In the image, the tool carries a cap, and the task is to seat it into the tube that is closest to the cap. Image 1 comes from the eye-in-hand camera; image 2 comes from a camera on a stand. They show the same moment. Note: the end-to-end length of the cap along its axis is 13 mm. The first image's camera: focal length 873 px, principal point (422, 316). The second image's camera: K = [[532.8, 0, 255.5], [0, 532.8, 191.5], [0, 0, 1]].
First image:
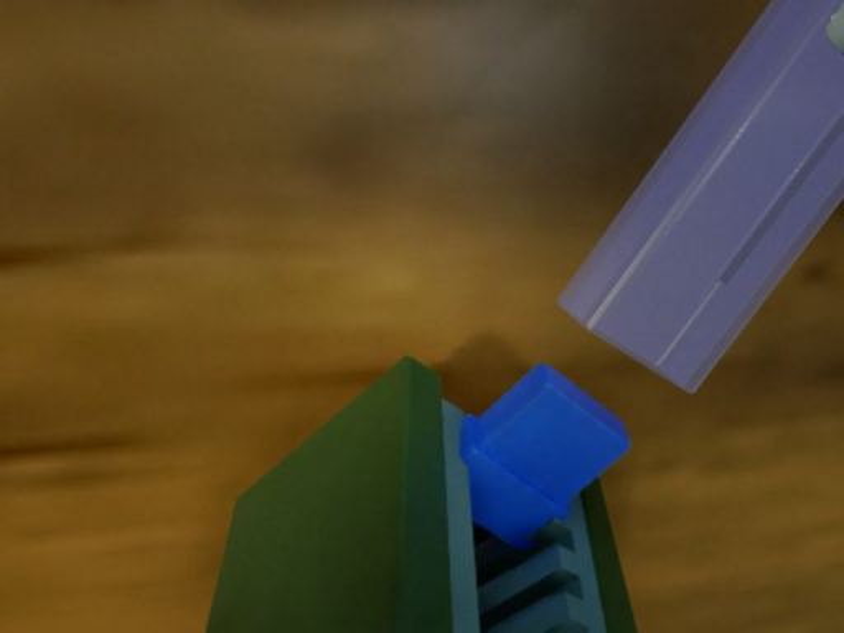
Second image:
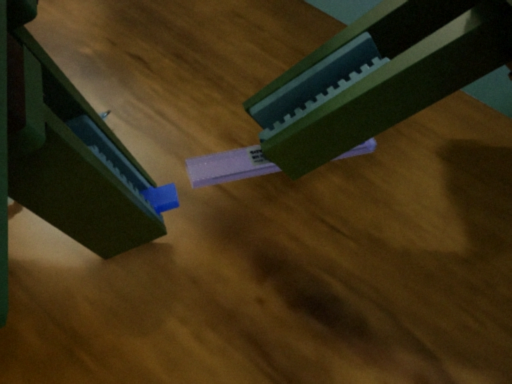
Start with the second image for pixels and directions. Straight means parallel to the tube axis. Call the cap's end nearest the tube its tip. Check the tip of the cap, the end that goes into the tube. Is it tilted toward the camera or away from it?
Toward the camera

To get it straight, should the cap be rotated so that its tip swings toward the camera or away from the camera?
Away from the camera

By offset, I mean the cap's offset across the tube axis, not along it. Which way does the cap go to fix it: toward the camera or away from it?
Toward the camera, 1 mm.

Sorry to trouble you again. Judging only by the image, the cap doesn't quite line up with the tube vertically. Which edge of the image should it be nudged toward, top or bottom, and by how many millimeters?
Top, 6 mm

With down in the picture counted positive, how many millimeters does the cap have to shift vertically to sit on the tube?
-6 mm

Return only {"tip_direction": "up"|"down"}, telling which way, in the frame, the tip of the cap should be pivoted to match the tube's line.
{"tip_direction": "down"}

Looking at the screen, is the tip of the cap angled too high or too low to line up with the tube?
Too high

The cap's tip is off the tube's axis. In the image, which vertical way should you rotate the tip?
Down
